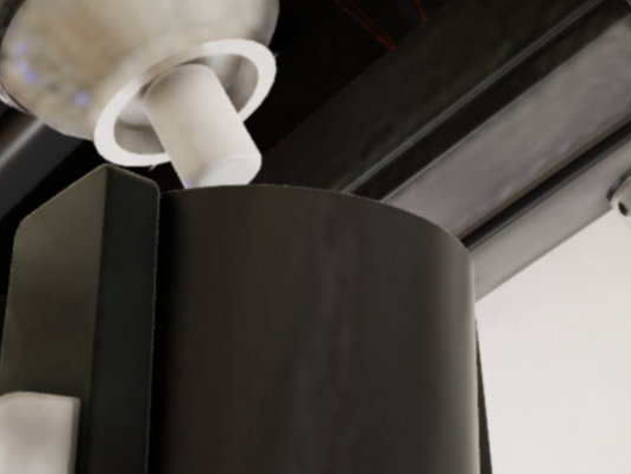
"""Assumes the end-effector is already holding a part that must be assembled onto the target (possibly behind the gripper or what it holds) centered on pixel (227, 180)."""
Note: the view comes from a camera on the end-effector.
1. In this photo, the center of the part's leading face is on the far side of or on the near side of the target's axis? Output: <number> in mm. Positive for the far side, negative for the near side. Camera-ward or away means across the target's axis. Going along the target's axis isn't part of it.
-4
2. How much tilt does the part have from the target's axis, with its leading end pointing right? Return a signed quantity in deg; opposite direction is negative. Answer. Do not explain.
30
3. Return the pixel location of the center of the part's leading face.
(278, 266)
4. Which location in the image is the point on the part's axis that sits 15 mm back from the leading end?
(271, 376)
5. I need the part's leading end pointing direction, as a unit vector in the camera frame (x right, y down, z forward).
[0.08, -0.88, 0.48]
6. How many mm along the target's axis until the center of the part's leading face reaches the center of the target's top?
16 mm
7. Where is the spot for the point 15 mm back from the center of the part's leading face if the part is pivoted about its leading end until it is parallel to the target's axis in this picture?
(332, 364)
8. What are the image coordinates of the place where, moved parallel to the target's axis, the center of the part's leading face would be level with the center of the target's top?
(226, 170)
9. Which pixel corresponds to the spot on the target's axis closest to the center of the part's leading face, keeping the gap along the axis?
(279, 275)
